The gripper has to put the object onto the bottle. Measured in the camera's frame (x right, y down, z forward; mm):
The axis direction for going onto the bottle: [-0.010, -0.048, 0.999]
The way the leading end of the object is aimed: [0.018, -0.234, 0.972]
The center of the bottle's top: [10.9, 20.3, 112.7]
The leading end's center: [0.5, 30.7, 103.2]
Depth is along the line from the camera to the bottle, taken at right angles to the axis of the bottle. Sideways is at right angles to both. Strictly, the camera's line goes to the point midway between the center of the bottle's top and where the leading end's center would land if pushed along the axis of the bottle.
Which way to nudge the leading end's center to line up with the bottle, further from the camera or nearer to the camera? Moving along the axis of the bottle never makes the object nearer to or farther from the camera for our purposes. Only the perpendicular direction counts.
nearer

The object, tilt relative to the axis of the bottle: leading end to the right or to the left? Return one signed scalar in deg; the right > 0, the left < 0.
4

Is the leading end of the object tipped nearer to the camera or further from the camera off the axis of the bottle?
nearer

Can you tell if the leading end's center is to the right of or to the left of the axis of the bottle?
left
